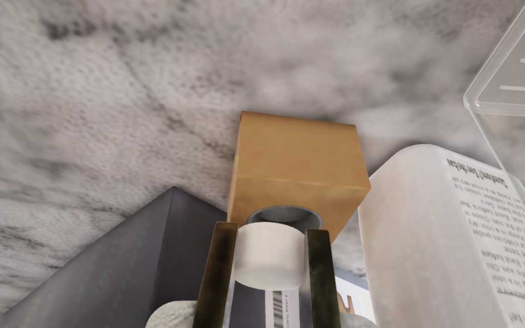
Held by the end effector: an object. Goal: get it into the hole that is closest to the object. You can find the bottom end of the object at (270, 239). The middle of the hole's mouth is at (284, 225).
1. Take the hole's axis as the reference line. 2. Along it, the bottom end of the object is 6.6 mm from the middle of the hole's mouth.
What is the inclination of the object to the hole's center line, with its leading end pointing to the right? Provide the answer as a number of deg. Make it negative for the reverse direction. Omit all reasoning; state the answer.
5
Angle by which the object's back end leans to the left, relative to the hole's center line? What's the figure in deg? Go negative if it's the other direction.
5
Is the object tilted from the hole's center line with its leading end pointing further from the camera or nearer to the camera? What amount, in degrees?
0 degrees
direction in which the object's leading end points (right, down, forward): [0.09, -0.77, 0.64]
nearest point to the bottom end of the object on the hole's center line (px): (285, 241)
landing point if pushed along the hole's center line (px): (270, 222)
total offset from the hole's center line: 5.4 mm
